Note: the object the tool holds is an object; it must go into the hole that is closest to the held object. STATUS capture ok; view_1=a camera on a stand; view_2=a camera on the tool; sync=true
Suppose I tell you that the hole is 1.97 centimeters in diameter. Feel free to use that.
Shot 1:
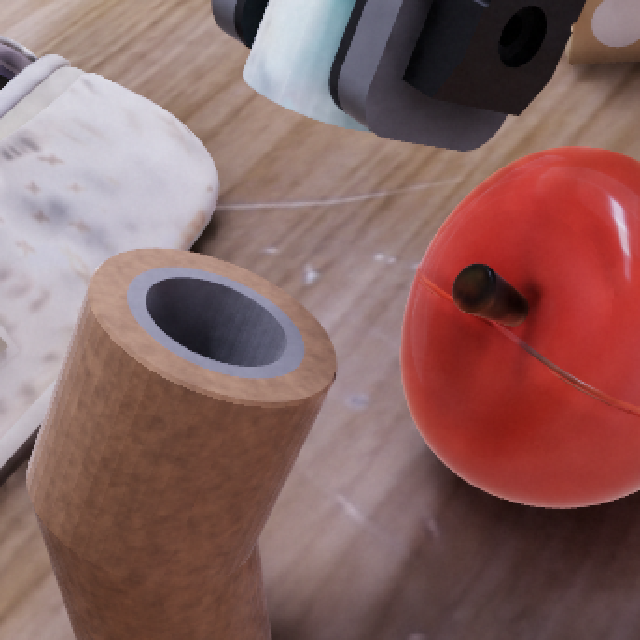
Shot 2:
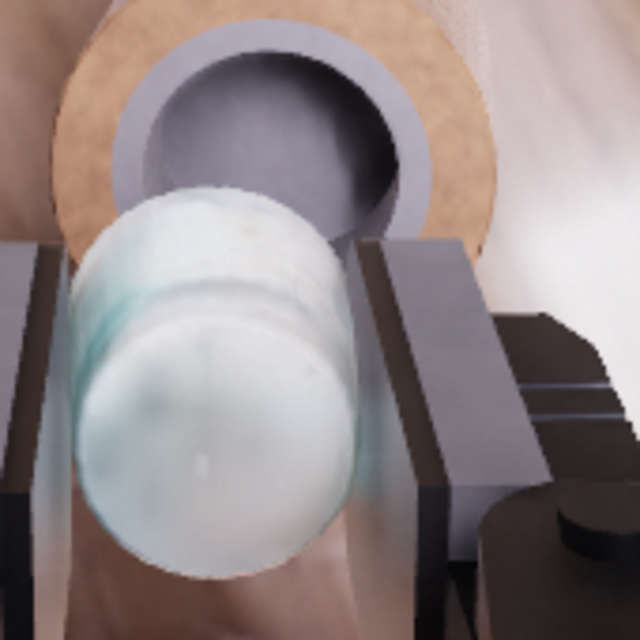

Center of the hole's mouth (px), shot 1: (217, 320)
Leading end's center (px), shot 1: (318, 99)
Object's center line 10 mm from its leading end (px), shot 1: (346, 15)
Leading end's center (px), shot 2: (210, 325)
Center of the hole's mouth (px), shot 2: (270, 175)
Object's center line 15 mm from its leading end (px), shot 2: (215, 416)
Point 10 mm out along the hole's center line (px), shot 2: (260, 214)
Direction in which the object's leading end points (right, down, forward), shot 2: [-0.03, -0.24, 0.97]
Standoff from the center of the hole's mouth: 33 mm
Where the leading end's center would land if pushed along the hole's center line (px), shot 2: (251, 178)
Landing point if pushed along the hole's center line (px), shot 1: (225, 327)
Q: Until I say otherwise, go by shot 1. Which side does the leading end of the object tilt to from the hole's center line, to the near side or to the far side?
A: Near side
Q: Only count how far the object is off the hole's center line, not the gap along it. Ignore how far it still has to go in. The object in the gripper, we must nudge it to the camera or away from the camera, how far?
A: Away from the camera, 1 mm.
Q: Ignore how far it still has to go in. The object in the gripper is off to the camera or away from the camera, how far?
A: To the camera, 1 mm.
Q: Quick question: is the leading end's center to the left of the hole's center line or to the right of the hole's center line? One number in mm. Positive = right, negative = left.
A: 1
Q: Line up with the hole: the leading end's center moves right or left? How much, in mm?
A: Left, 1 mm
